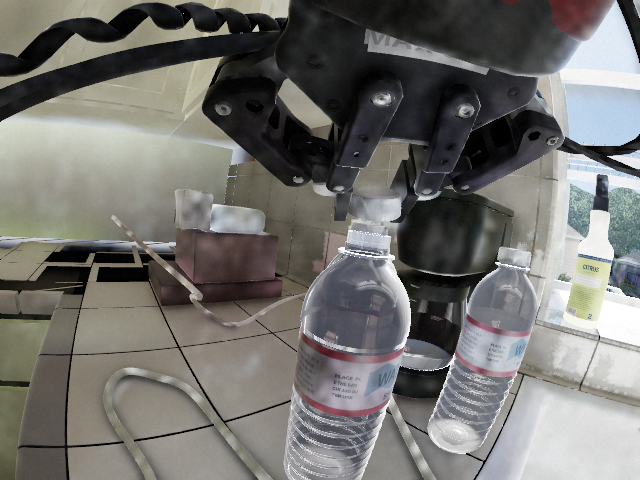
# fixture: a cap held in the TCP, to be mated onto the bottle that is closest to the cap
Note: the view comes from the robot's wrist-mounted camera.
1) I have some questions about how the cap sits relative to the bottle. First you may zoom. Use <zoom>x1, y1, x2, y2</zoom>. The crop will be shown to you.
<zoom>310, 180, 410, 280</zoom>
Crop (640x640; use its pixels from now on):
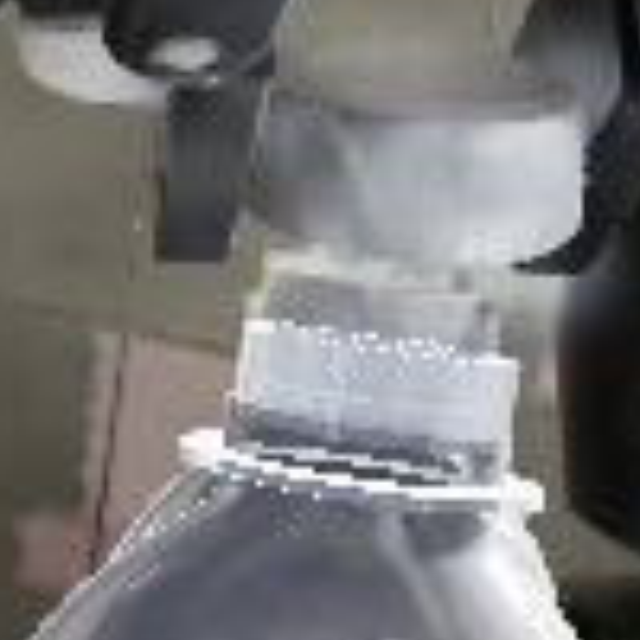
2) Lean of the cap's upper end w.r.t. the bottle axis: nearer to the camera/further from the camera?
Nearer
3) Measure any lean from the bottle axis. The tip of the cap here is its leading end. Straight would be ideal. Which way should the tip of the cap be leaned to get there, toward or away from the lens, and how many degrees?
Toward the lens, 21°
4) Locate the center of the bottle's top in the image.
[380, 341]
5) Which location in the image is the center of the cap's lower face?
[405, 202]
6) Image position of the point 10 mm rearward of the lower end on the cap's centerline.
[416, 90]
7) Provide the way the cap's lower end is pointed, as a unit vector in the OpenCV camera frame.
[-0.02, 0.90, 0.43]
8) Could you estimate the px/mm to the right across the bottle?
11.6
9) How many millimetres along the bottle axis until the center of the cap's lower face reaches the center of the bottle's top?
12.1 mm
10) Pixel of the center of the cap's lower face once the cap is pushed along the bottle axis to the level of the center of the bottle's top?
[385, 342]
